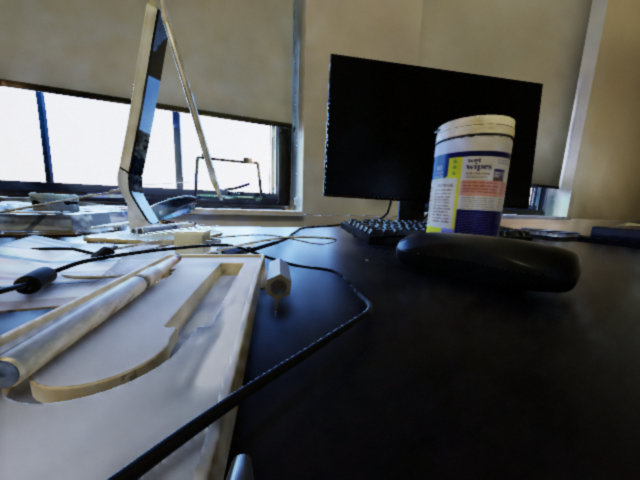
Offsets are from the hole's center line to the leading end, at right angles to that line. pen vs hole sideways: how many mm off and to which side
8.2 mm, left
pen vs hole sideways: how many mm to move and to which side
8.2 mm, right
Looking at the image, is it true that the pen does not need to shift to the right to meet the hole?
No
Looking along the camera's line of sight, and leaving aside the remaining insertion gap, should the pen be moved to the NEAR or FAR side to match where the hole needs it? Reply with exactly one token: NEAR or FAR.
NEAR
